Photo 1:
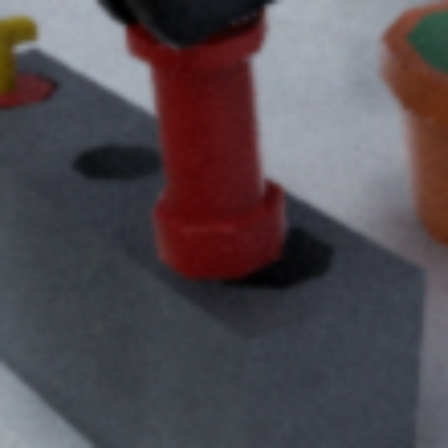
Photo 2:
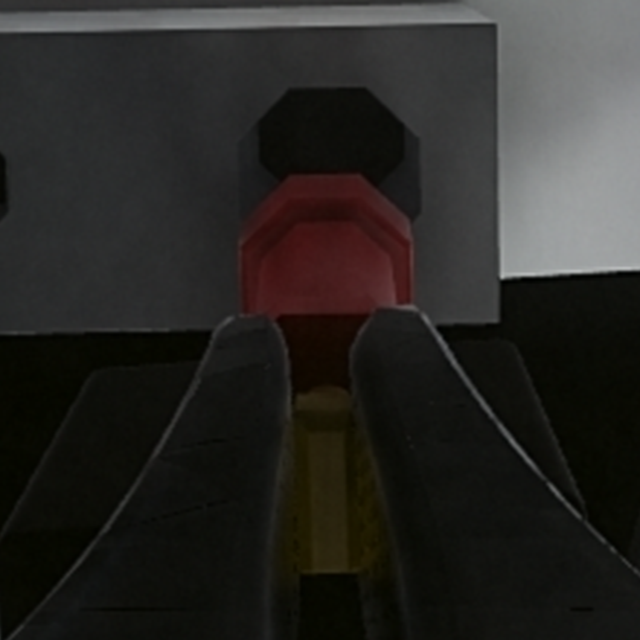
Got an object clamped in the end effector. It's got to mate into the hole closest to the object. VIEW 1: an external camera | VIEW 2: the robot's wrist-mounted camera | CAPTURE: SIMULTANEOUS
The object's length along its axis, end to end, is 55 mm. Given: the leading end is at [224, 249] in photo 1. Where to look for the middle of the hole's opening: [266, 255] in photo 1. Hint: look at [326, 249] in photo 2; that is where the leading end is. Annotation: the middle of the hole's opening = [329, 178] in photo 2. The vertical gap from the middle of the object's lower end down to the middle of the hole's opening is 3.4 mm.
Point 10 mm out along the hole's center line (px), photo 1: [267, 200]
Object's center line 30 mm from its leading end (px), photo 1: [203, 80]
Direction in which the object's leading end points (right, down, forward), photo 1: [0.01, 0.89, 0.45]
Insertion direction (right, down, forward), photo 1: [-0.09, 0.93, 0.35]
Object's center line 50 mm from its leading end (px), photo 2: [327, 471]
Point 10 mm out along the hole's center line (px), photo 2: [328, 194]
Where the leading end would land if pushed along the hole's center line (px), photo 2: [326, 243]
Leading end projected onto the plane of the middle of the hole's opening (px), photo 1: [224, 268]
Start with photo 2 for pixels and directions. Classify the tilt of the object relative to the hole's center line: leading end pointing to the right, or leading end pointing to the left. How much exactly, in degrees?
Left, 1 deg
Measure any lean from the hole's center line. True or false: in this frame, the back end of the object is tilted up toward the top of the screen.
False
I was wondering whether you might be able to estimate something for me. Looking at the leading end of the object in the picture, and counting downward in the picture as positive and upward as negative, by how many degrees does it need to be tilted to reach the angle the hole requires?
+8°
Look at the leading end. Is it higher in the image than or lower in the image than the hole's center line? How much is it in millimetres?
Lower, 8 mm
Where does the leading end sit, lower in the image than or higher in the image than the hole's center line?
Lower
